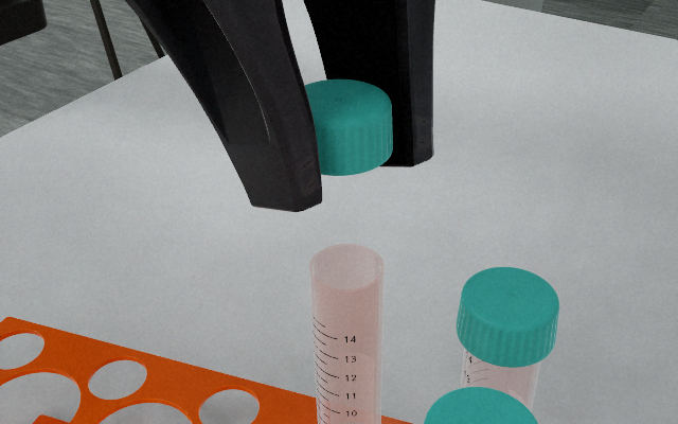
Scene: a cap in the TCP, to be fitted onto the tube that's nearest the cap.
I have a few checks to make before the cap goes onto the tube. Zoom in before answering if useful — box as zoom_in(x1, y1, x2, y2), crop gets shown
zoom_in(190, 80, 490, 380)
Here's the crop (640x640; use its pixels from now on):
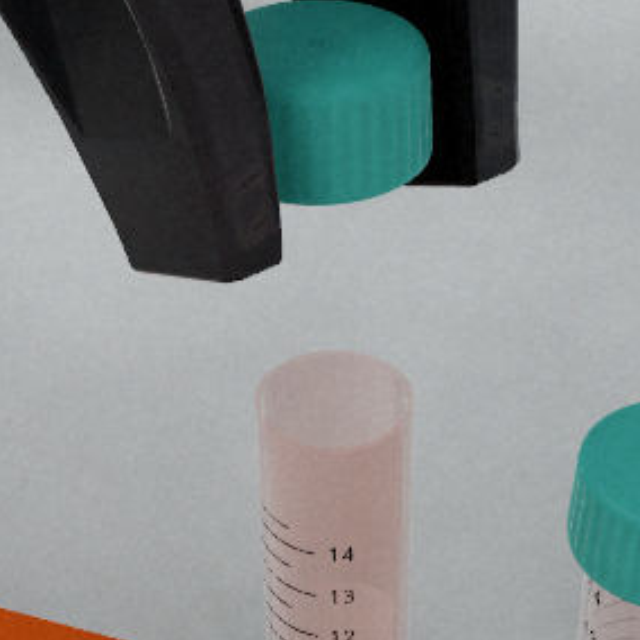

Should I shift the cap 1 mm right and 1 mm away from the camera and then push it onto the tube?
Yes. It's already straight, so go ahead.
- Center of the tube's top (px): [334, 399]
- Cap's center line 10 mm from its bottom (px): [316, 49]
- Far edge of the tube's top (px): [333, 349]
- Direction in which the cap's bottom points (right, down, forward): [0.01, 0.83, 0.56]
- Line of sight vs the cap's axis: 60.4 degrees
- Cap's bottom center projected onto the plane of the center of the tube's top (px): [320, 404]
